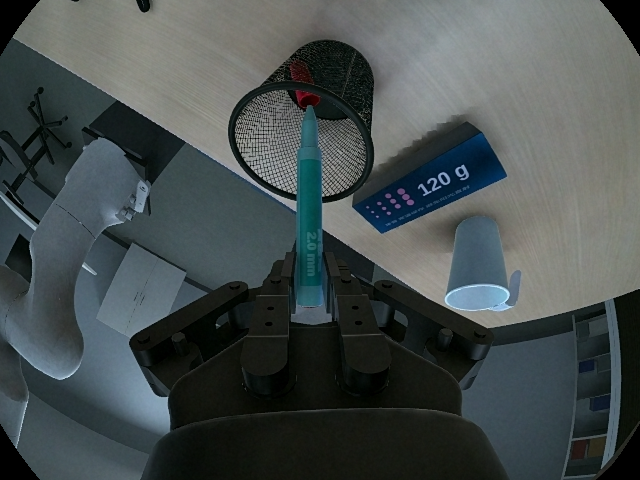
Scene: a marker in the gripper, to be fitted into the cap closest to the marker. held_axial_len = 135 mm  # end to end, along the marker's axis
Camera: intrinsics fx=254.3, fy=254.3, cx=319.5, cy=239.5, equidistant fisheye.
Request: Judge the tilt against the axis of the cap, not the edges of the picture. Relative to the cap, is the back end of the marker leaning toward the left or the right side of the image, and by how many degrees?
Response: Toward the left side, 14.9 degrees

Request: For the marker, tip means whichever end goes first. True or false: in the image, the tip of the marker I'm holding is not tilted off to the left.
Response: True

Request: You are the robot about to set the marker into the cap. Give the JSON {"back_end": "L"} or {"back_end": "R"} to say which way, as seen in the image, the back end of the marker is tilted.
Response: {"back_end": "L"}

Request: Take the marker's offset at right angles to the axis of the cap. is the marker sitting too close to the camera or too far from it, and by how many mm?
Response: too close to the camera, 9.0 mm

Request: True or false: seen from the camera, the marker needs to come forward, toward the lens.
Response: False

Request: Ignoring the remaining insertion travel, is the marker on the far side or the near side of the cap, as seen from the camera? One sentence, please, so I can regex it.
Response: It is on the near side.

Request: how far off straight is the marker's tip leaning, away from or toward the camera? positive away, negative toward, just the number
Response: -4.7°

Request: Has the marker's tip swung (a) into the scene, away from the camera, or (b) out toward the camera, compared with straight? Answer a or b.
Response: b

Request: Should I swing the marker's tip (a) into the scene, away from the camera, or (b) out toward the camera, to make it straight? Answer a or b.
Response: a
